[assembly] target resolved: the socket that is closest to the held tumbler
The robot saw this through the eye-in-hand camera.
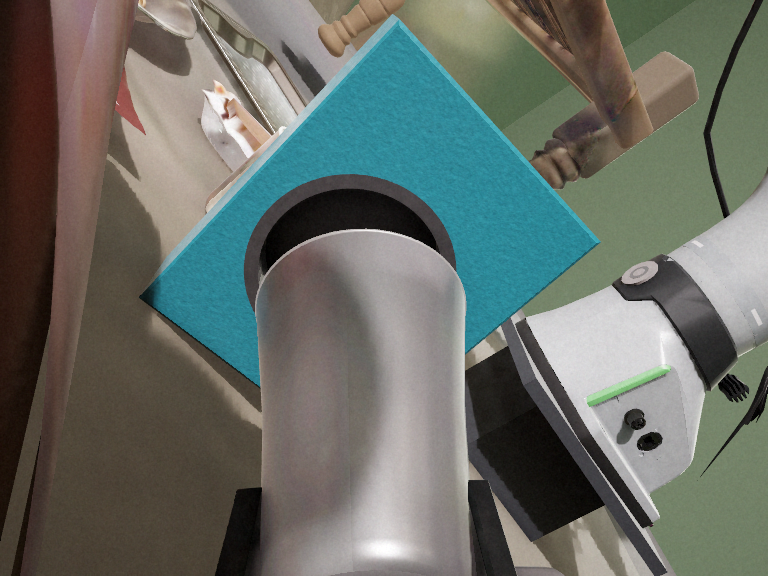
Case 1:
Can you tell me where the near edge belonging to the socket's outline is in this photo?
(350, 188)
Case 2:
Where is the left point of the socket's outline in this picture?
(258, 278)
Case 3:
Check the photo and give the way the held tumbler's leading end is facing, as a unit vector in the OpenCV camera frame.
[-0.05, -0.65, 0.76]
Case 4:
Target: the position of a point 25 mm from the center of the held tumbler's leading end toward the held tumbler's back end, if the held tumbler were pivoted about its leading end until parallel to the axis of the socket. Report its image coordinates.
(362, 349)
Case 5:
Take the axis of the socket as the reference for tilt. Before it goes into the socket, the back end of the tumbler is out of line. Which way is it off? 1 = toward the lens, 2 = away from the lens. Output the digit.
2
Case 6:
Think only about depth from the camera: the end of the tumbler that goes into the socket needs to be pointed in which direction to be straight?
Away from the camera
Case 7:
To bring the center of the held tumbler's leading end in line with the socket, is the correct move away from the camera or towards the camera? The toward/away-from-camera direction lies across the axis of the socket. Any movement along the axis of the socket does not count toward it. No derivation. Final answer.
Away
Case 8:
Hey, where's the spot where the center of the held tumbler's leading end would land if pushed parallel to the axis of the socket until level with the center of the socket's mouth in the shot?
(360, 270)
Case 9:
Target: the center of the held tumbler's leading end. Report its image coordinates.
(361, 314)
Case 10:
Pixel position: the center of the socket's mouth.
(350, 277)
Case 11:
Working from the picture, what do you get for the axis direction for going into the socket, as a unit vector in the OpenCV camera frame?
[-0.04, -0.43, 0.90]
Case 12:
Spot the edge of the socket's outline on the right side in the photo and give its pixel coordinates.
(442, 277)
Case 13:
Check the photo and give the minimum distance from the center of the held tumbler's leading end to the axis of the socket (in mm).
5.3
